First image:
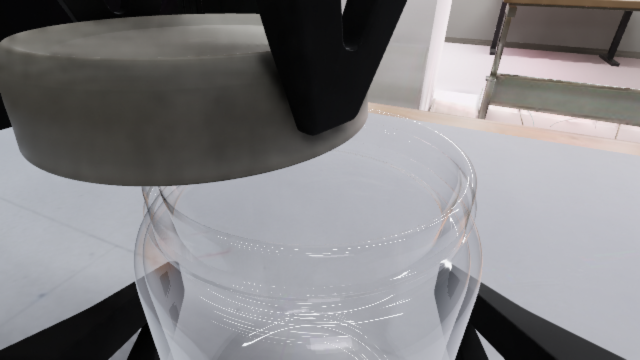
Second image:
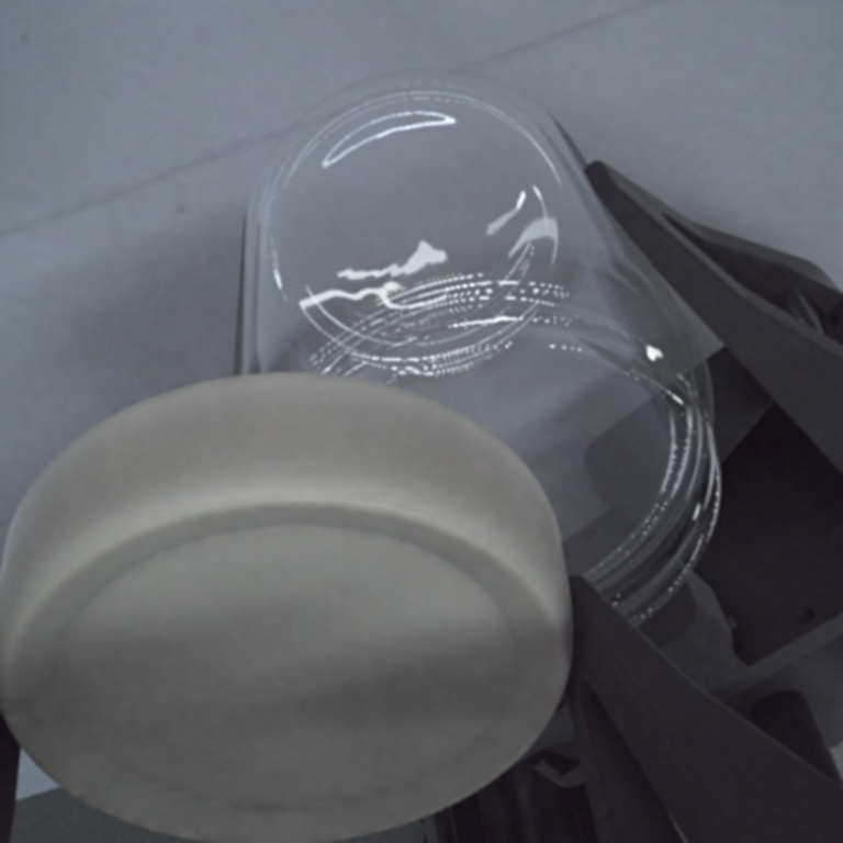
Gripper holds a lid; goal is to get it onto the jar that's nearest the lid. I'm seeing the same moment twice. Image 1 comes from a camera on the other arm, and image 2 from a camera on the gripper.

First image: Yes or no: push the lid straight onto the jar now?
No. Move the lid 2.39 cm right and 2.23 cm towards the camera. Then slide it straight on.
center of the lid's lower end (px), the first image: (211,107)
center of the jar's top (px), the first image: (311,148)
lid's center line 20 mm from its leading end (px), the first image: (199,27)
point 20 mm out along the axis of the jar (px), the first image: (312,58)
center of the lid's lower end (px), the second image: (292,593)
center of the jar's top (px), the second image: (496,538)
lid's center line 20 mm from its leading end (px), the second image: (293,701)
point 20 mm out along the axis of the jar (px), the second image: (522,637)
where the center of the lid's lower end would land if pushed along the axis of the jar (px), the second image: (292,577)
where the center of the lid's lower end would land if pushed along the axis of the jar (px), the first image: (213,118)
